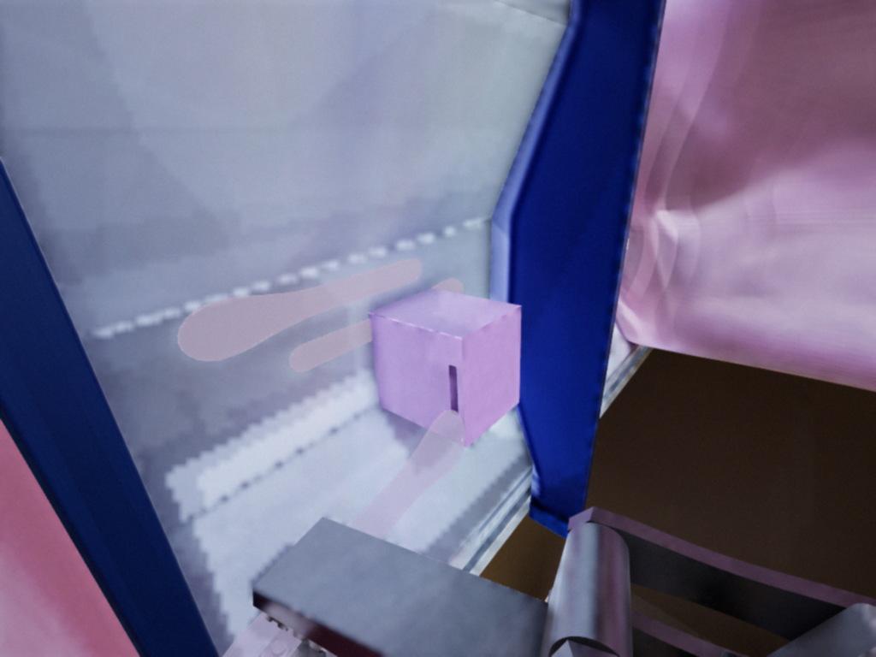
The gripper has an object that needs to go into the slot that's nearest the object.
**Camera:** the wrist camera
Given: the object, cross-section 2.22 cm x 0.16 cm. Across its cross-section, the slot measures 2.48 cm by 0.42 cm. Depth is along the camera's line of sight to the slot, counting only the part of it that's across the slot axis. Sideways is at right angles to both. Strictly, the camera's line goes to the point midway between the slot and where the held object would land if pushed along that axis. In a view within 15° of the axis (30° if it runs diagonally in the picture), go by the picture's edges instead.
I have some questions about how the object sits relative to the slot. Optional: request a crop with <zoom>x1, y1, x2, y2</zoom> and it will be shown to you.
<zoom>280, 320, 510, 550</zoom>
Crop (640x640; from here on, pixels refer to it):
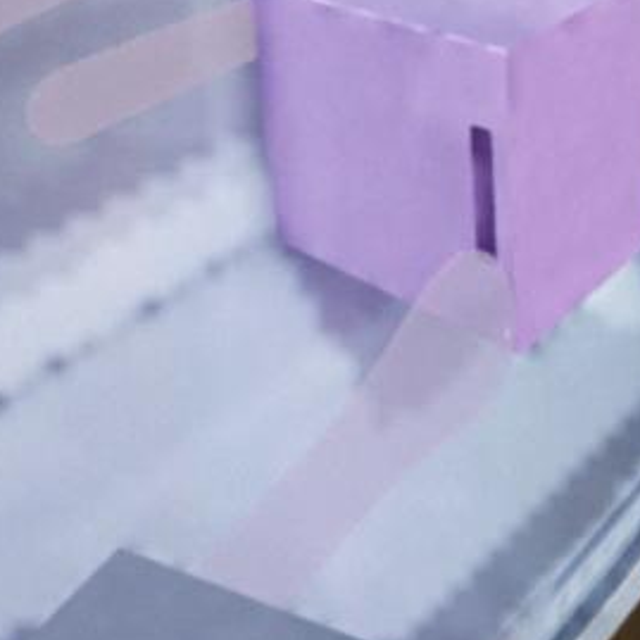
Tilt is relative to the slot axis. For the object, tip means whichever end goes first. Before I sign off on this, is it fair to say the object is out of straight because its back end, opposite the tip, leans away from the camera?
No
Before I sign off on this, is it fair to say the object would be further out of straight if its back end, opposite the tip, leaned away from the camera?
No
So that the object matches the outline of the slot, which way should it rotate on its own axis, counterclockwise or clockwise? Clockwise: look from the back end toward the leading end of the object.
clockwise
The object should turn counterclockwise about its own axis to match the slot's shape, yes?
no
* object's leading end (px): (508, 287)
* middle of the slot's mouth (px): (483, 197)
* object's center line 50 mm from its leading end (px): (353, 463)
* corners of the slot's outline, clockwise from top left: (469, 123), (491, 131), (497, 267), (476, 258)
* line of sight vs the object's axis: 34.6°
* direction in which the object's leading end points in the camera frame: [0.43, -0.23, 0.87]
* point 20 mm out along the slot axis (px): (398, 254)
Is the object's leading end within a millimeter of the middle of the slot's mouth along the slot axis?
yes
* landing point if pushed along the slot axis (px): (509, 285)
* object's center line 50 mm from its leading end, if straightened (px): (275, 470)
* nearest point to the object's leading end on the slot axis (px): (481, 198)
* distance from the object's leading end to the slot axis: 15.6 mm
